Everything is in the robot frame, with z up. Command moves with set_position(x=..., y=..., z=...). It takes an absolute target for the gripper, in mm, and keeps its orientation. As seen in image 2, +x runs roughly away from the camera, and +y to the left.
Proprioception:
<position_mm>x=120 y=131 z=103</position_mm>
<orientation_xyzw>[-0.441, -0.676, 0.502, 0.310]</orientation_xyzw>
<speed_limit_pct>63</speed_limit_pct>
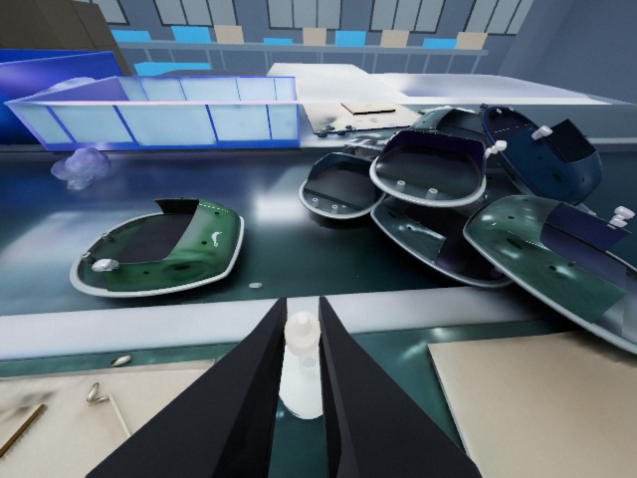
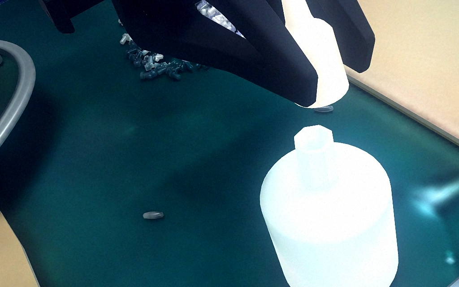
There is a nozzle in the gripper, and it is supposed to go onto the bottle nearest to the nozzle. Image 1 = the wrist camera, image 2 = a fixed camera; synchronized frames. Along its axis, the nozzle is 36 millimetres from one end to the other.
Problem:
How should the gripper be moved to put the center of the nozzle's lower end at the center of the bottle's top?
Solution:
set_position(x=122, y=135, z=82)

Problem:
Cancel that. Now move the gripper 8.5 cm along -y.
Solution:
set_position(x=120, y=46, z=103)
